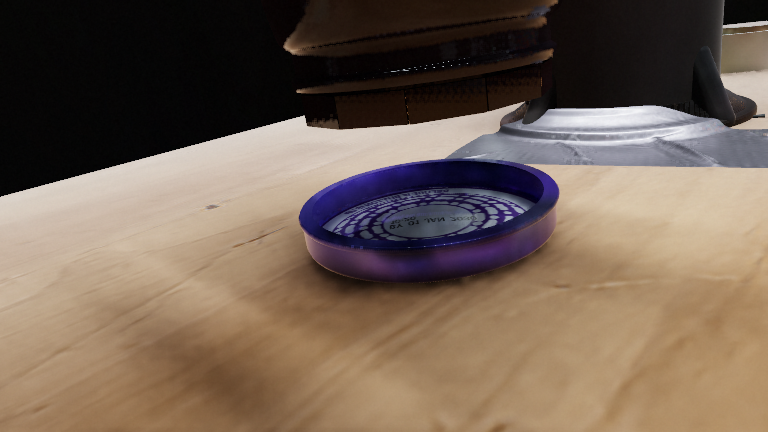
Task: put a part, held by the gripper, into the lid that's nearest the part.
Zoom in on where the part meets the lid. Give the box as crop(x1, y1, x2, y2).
crop(230, 0, 650, 420)
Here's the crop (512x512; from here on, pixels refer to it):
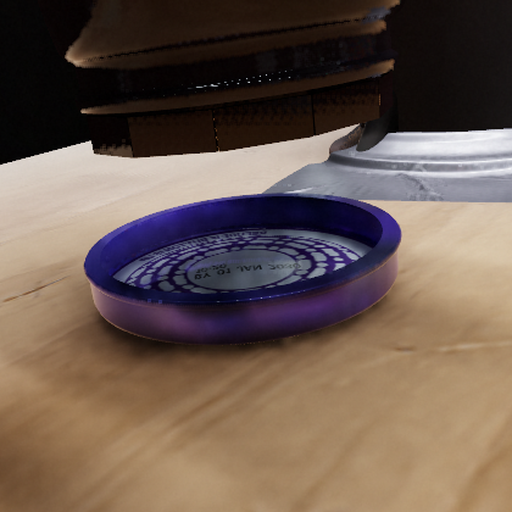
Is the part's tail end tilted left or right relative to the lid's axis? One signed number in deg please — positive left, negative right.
0
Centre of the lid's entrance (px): [237, 237]
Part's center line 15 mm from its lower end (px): [229, 50]
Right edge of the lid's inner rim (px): [380, 220]
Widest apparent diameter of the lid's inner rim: 282 px
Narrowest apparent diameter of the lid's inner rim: 89 px
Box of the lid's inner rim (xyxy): [100, 198, 381, 293]
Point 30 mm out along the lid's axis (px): [221, 94]
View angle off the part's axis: 82 deg
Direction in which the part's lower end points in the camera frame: [0.14, 0.93, 0.34]
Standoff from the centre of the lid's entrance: 22.9 mm
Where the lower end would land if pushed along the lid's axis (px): [250, 234]
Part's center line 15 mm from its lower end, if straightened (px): [229, 50]
